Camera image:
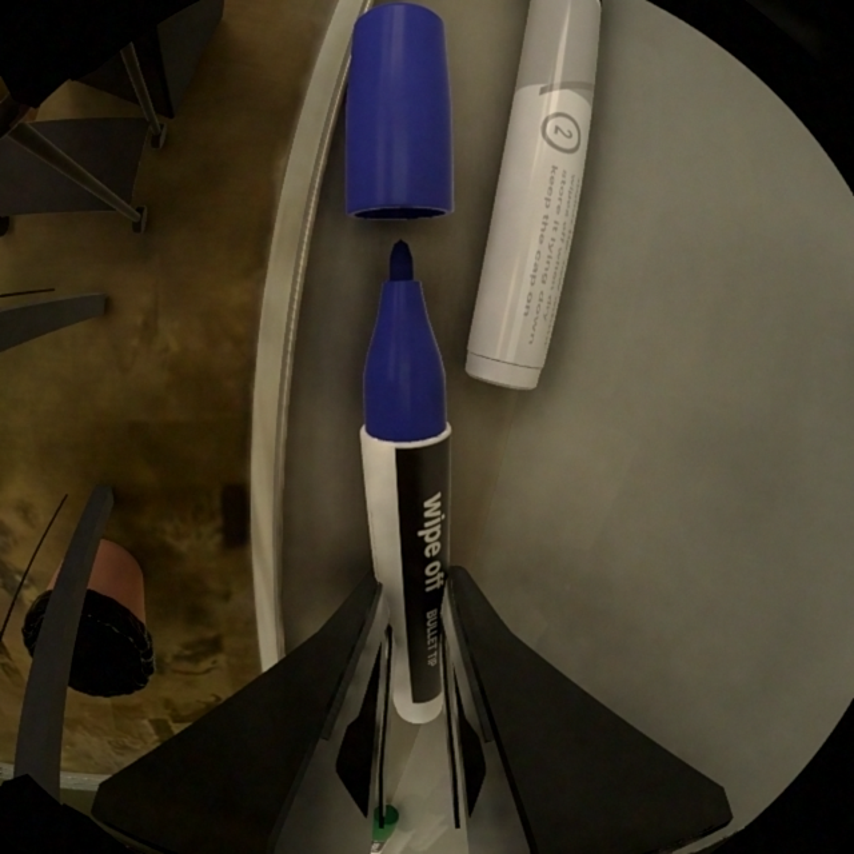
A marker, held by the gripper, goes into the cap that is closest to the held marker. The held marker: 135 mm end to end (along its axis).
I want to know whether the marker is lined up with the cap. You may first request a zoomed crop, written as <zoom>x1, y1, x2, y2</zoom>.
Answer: <zoom>260, 140, 500, 380</zoom>
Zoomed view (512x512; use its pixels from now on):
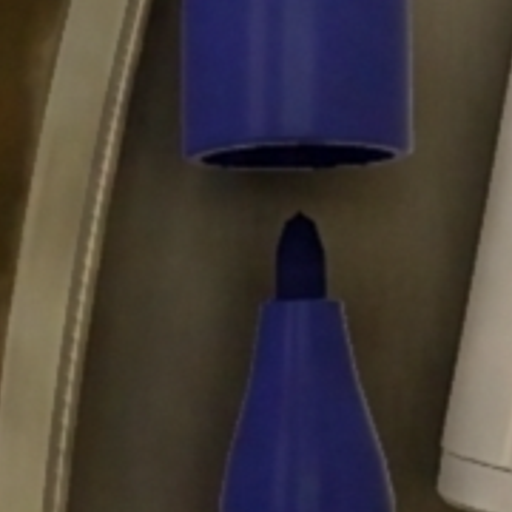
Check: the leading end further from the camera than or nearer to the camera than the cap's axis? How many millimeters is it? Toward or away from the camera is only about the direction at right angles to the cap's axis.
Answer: further, 1.8 mm
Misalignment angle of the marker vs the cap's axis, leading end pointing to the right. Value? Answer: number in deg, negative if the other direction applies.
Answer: -0.2
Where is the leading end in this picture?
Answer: (299, 211)
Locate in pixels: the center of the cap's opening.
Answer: (297, 156)
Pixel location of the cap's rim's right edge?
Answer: (394, 156)
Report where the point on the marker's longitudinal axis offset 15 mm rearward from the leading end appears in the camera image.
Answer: (303, 390)
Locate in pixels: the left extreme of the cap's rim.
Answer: (200, 160)
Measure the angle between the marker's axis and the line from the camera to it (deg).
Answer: 84.9°
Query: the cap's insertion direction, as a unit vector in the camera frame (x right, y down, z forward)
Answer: [-0.01, -0.92, -0.39]
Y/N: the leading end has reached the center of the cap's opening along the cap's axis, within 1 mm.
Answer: no
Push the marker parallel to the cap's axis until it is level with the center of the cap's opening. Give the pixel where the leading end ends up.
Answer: (298, 159)
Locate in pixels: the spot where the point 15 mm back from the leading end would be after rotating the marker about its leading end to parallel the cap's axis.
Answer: (302, 390)
